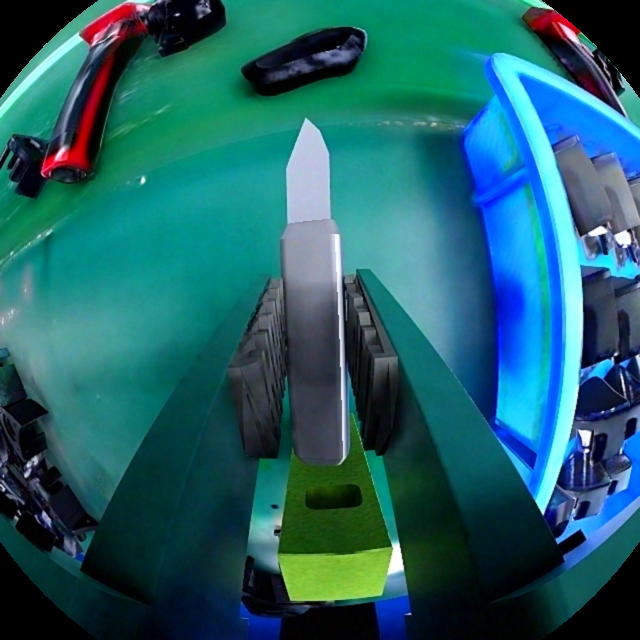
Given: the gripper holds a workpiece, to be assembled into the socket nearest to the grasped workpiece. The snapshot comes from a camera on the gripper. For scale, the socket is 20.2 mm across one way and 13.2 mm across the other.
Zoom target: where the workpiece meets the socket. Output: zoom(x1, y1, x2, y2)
zoom(140, 260, 490, 610)
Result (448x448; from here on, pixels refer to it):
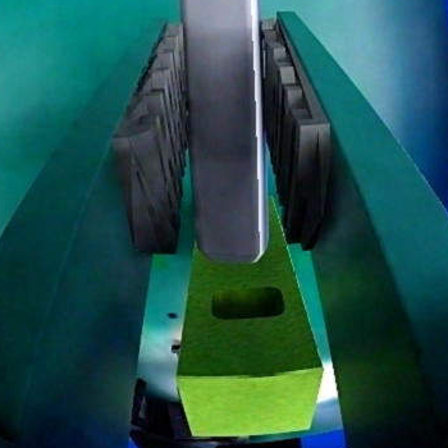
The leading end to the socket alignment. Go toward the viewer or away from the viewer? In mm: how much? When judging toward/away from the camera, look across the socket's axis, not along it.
toward, 2 mm
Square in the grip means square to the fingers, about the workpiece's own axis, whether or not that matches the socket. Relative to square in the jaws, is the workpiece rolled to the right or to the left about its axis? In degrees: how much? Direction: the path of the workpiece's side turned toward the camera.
left, 10°
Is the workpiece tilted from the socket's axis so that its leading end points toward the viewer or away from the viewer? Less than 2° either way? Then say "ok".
ok
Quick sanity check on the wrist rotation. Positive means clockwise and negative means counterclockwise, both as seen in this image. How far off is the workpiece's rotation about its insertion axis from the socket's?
11°
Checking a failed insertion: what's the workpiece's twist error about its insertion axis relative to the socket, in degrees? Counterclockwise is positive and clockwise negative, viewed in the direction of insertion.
-11°
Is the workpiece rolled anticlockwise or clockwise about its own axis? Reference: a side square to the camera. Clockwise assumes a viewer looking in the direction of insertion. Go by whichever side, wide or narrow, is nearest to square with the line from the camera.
clockwise
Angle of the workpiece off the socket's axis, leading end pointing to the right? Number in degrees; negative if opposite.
0
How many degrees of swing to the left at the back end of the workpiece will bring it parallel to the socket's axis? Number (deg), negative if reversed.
0
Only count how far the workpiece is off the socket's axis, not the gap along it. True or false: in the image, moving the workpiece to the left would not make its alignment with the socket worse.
False
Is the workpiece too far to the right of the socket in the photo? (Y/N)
N
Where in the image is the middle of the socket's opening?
(247, 302)
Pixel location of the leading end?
(233, 254)
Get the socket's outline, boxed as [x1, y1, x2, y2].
[211, 285, 286, 319]
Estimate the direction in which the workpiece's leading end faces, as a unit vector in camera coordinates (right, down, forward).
[0.05, 1.00, 0.08]
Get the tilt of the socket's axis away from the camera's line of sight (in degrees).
47°
